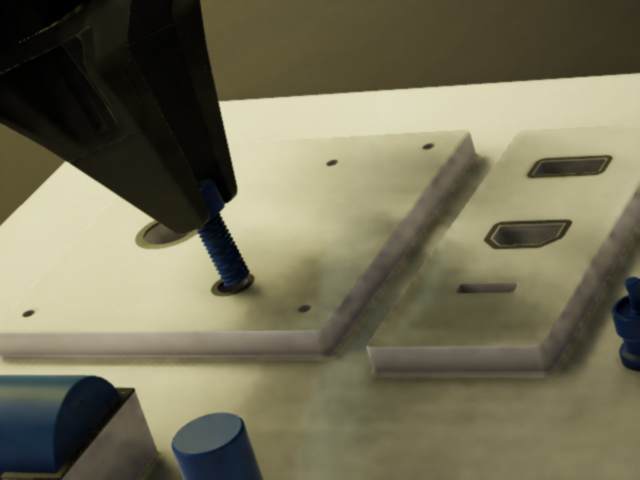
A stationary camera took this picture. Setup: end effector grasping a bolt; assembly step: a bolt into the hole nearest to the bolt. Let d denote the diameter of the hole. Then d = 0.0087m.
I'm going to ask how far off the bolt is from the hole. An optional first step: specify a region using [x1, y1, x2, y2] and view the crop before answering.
[180, 210, 310, 340]
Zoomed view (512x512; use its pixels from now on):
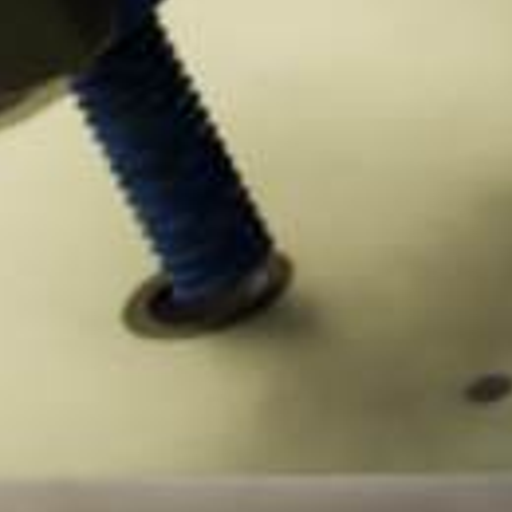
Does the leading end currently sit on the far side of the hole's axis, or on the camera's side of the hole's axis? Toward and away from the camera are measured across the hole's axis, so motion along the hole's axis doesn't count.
Camera's side
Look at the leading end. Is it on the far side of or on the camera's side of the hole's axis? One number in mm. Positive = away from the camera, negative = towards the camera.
-4
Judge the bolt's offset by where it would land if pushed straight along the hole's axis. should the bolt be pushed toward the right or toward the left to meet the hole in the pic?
toward the left
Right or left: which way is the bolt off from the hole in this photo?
It's off to the right.
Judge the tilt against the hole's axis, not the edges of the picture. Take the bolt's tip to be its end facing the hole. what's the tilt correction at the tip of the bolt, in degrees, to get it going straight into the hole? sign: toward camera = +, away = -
-11°
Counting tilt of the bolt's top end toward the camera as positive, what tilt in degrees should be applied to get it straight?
11°
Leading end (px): (226, 273)
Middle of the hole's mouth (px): (207, 292)
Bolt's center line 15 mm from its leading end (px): (131, 88)
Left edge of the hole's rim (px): (147, 312)
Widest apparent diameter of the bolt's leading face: 115 px
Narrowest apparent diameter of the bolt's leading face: 30 px
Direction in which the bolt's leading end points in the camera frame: [0.43, 0.86, 0.27]
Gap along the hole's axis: 3 mm
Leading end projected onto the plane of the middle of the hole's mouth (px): (238, 307)
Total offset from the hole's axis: 4 mm
